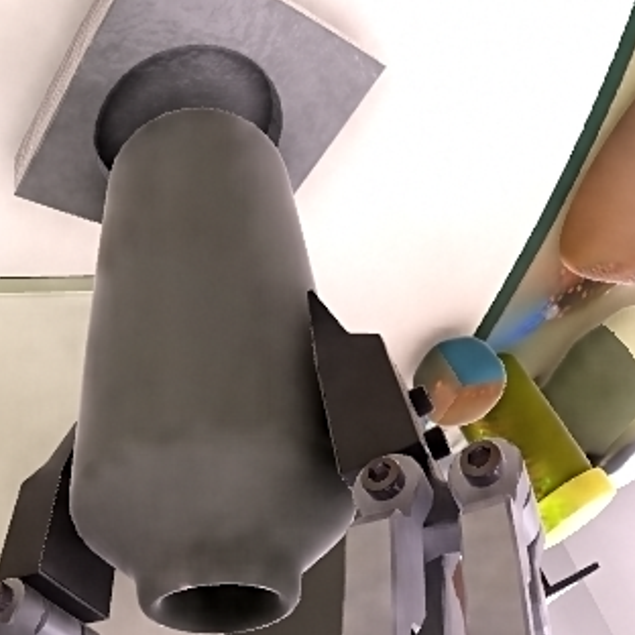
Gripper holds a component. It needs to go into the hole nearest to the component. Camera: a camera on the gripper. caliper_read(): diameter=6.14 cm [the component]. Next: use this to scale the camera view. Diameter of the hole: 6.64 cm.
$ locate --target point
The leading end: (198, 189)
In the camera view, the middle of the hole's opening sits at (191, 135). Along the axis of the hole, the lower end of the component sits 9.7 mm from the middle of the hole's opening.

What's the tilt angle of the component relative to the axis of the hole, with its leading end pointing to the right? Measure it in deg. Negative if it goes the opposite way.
9

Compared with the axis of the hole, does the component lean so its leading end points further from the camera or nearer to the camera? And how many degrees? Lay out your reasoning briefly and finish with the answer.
Leading end at (198, 189)
50 mm back along its center line: (202, 275)
If it were straight, that would be at (239, 287)
The difference has a component of 22.4 px nearer to the camera
At about 2.49 px/mm, that's 22.4 / 2.49 = 9.0 mm
Its tail end leans asin(9.0 / 50) = 10° that way, so its leading end points further from the camera
Final answer: Further, 10°

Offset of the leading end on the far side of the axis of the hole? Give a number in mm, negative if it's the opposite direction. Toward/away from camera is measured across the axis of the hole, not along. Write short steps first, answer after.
Leading end at (198, 189), hole at (191, 135)
Gap along the axis ≈ 9.7 mm
Pushed straight in, it lands at (192, 174)
Its miss has a component of 36.4 px further from the camera
Scale that way ≈ 2.37 px/mm
Offset = 36.4 / 2.37 = 15.4 mm
Final answer: 15.4
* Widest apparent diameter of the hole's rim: 193 px
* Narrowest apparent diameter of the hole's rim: 163 px
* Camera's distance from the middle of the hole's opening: 21.1 cm
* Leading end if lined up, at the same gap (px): (197, 149)
